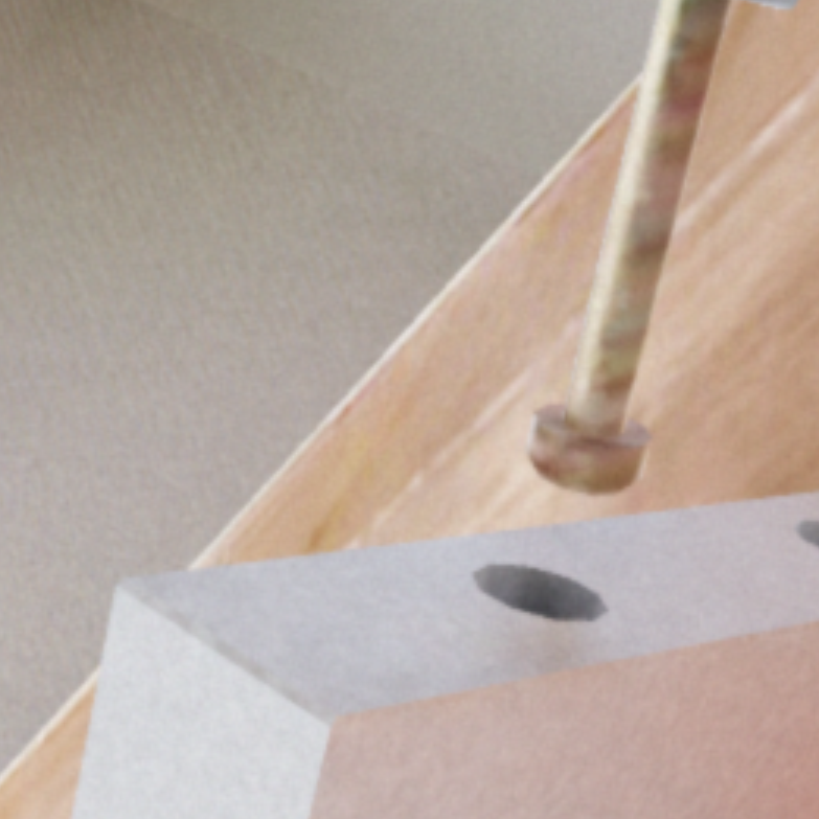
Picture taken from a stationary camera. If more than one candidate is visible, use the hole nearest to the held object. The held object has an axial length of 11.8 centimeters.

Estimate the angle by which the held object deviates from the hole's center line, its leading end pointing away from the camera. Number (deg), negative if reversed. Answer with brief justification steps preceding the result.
Leading end at [580, 476]
20 mm back along its center line: [645, 207]
If it were straight, that would be at [658, 206]
The difference has a component of 3.0 px nearer to the camera
At about 2.28 px/mm, that's 3.0 / 2.28 = 1.3 mm
Its rear end leans asin(1.3 / 20) = 4° that way, so its leading end points further from the camera
Answer: 4
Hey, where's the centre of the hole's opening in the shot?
[540, 592]
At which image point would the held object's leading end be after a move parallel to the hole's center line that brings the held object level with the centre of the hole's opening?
[548, 586]
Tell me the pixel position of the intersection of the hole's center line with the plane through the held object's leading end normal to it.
[571, 481]
